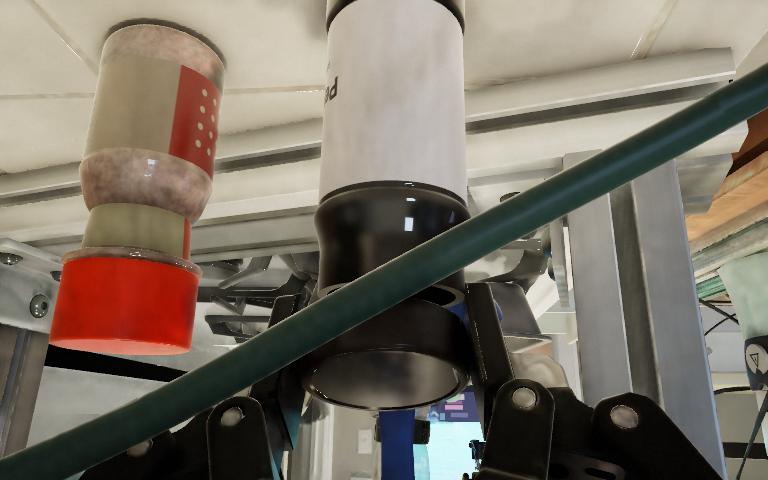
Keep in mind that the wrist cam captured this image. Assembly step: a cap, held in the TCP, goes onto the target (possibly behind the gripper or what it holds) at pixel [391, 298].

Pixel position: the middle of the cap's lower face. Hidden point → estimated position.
[384, 335]

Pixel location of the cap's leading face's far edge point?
[385, 368]

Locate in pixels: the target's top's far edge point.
[390, 312]

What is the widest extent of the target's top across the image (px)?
149 px

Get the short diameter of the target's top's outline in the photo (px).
31 px

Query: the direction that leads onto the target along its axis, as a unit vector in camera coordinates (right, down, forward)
[0.01, -0.95, 0.31]

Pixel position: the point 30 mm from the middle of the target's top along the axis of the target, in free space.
[390, 413]

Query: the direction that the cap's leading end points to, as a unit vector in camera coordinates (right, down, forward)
[-0.01, -0.81, 0.59]

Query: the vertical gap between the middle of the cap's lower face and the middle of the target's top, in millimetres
9.3 mm

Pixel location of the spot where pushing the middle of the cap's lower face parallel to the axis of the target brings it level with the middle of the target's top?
[385, 302]

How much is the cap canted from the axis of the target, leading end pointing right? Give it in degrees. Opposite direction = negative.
-1

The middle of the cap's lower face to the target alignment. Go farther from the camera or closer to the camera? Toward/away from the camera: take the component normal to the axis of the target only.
Closer

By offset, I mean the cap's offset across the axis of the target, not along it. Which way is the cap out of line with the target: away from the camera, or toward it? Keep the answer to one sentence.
It is out of line away from the camera.

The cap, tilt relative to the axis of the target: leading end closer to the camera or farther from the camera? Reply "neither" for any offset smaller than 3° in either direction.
Farther

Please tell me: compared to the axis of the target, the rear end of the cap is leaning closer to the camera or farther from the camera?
Closer
